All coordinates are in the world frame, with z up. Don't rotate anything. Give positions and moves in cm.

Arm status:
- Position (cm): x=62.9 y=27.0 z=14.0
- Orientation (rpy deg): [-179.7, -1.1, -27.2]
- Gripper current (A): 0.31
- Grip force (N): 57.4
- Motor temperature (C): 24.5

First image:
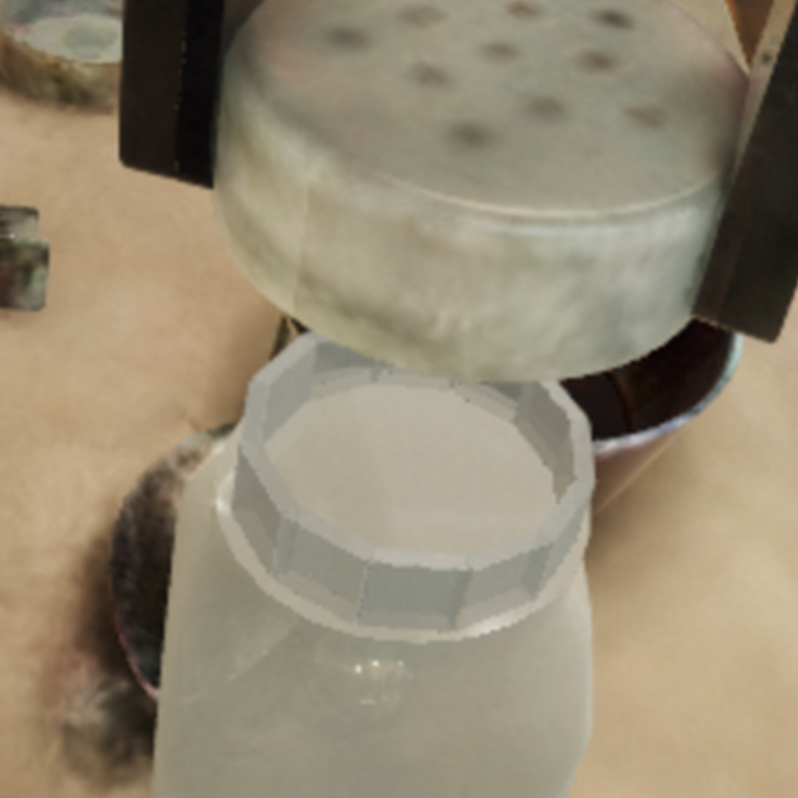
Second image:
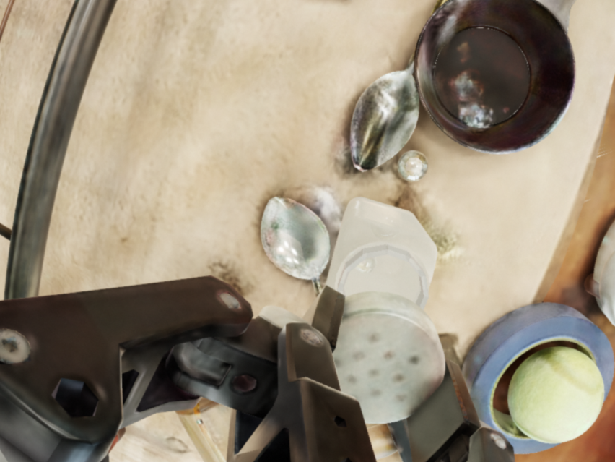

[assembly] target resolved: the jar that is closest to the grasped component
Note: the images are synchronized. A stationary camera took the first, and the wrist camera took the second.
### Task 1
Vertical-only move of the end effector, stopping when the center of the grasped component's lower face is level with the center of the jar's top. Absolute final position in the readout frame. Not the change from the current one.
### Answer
x=62.9 y=27.0 z=10.8
